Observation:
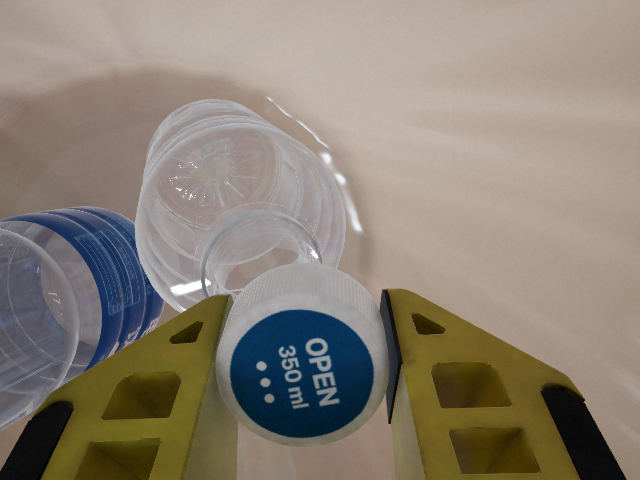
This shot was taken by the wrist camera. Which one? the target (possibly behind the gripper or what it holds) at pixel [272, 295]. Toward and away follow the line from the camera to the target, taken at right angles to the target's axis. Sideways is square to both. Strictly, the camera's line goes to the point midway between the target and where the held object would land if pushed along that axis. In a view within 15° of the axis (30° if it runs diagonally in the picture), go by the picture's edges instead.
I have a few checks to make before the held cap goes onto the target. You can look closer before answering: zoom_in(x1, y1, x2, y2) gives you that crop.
zoom_in(160, 190, 420, 450)
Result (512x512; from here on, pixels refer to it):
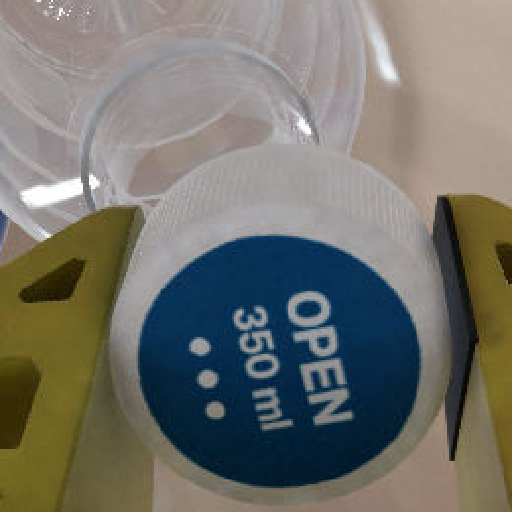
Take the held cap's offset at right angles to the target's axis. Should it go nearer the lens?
Yes
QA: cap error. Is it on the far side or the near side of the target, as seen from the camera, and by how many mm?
Far side, 1 mm
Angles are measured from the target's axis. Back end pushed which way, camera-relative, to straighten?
Away from the camera.
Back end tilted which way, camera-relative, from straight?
Toward the camera.
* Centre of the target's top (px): (222, 206)
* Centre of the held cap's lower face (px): (286, 288)
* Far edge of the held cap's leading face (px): (340, 414)
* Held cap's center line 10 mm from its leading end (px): (281, 338)
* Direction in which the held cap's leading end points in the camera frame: [0.01, -0.29, 0.96]
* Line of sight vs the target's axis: 26°
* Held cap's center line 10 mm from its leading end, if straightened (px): (311, 339)
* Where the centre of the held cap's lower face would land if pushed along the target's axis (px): (245, 207)
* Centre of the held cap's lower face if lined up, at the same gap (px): (258, 288)
